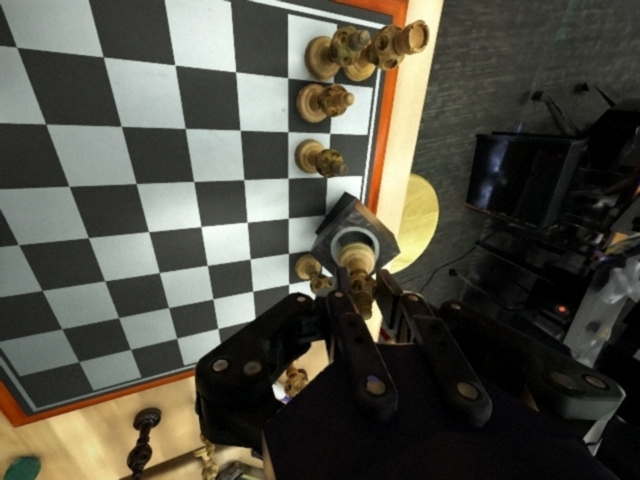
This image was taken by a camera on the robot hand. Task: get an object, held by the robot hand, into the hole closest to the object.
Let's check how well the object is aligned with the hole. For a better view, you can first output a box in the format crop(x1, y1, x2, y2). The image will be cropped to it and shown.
crop(270, 170, 410, 310)
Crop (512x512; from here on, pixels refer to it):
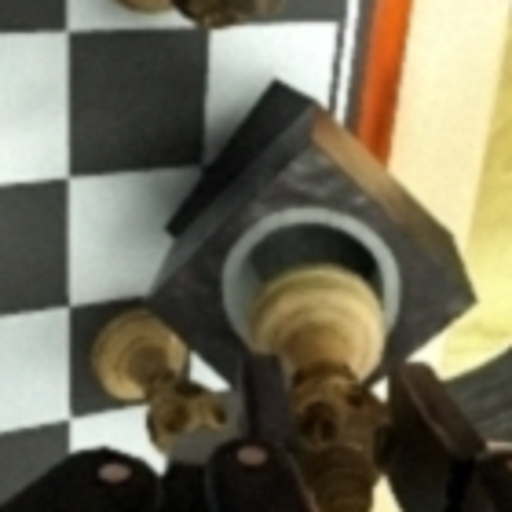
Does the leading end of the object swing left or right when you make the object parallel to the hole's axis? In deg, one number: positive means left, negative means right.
-7
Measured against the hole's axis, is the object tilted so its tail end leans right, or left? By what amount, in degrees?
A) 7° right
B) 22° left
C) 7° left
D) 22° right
A
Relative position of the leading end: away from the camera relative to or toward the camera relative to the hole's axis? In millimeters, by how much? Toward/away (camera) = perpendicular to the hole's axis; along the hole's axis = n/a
Away, 4.1 mm
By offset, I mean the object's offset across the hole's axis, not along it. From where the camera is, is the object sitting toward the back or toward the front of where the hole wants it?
back
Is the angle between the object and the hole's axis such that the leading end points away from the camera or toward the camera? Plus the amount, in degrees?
Toward, 5°
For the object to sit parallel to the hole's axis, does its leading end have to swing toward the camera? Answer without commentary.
No
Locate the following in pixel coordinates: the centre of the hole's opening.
(309, 291)
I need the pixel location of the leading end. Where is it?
(313, 319)
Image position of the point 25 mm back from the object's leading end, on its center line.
(326, 380)
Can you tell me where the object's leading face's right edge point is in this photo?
(380, 321)
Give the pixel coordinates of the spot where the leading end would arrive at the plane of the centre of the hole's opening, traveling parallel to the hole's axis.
(314, 309)
